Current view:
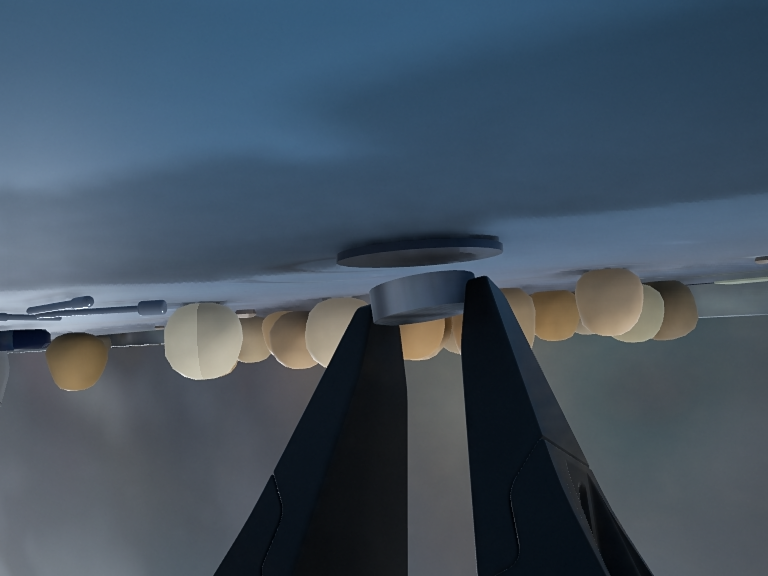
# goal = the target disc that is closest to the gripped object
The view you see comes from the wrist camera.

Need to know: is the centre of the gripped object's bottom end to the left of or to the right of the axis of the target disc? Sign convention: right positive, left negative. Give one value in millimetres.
0
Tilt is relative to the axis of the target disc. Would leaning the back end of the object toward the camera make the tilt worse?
Yes
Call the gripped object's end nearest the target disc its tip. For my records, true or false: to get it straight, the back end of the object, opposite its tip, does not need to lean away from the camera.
False
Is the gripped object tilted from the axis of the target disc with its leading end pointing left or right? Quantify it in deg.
Left, 5.7°
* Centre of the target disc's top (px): (419, 258)
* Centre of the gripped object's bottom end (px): (421, 284)
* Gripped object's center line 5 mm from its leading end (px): (426, 310)
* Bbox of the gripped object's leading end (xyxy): [368, 270, 474, 296]
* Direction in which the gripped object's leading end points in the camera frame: [-0.16, -0.97, 0.19]
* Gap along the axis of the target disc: 4 mm
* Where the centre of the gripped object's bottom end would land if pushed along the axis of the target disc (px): (420, 261)
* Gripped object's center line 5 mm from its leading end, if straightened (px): (423, 310)
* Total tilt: 8.9°
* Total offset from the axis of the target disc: 5 mm
